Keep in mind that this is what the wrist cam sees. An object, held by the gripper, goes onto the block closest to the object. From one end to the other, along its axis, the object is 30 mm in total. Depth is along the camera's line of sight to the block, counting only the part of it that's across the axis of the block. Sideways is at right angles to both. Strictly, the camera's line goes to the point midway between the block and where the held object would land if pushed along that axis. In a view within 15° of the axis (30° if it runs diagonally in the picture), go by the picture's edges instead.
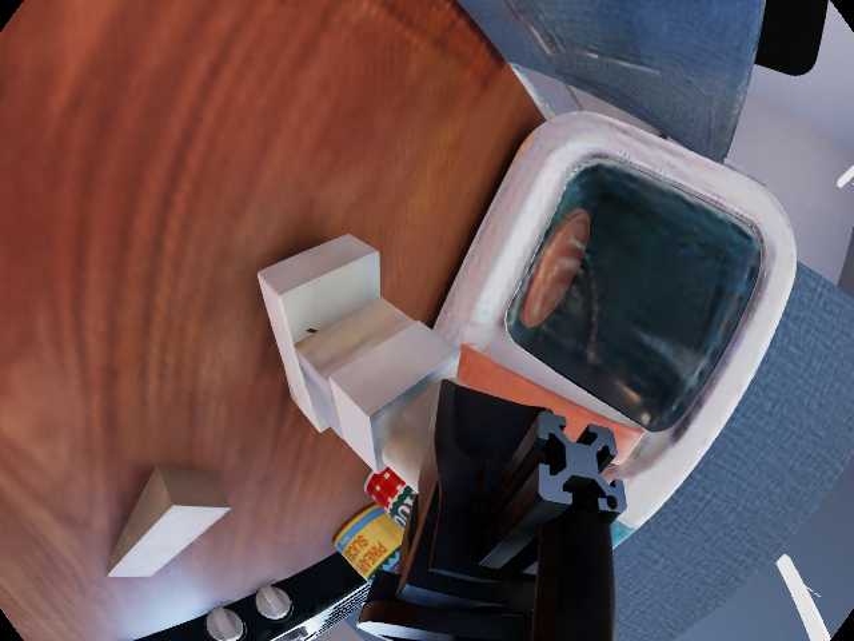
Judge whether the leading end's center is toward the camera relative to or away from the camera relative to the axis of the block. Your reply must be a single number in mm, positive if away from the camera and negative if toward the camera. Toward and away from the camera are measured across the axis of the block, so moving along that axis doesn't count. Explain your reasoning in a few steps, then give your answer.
Leading end at (423, 422), block at (417, 417)
Gap along the axis ≈ 1.1 mm
Pushed straight on, it lands at (420, 419)
Its miss has a component of 3.4 px away from the camera
Scale that way ≈ 1.36 px/mm
Offset = 3.4 / 1.36 = 2.5 mm
Final answer: 2.5
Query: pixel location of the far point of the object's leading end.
(435, 433)
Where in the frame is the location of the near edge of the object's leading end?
(406, 408)
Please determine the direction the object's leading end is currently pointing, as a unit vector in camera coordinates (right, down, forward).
[-0.72, -0.49, 0.49]
